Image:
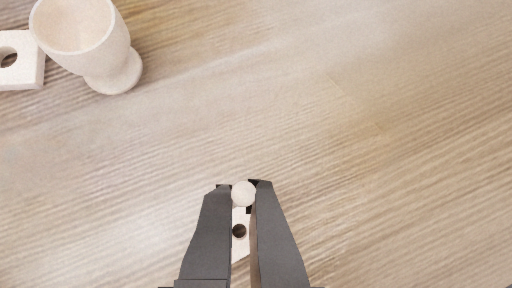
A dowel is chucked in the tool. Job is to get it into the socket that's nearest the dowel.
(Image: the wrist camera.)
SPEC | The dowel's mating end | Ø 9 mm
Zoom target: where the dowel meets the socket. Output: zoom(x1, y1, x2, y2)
zoom(170, 150, 300, 280)
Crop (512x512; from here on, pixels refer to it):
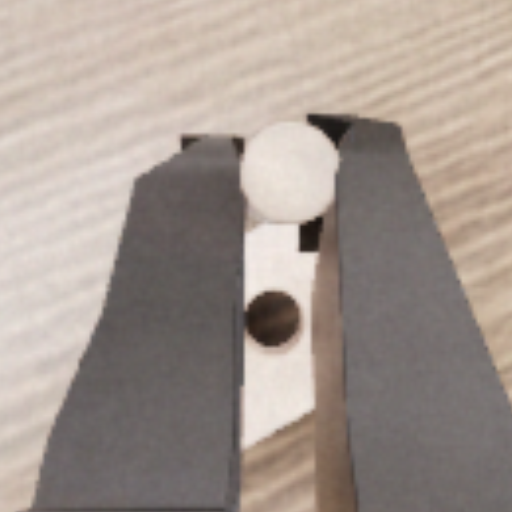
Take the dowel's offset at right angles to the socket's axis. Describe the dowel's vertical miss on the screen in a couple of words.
Too far up
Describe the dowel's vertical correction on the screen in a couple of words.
Move it down
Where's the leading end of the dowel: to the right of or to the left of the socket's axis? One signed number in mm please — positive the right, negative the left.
-1
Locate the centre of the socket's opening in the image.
(273,322)
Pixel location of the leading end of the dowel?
(272,189)
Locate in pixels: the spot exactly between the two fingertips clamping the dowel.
(283,196)
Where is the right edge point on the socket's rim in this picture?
(305,322)
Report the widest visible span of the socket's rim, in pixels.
67
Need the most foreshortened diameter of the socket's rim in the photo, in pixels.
63
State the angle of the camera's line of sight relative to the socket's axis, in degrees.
3
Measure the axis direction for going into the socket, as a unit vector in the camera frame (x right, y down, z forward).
[-0.08, 0.24, 0.97]
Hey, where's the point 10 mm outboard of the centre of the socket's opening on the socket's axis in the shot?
(274,326)
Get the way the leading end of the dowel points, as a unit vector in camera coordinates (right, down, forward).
[-0.08, 0.23, 0.97]
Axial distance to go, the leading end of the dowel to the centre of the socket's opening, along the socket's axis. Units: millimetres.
Unclear when looking along the axis: roughly 31 to 50 mm. A look from the side would help.
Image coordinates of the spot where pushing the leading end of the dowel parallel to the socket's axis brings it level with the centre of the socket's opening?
(268,202)
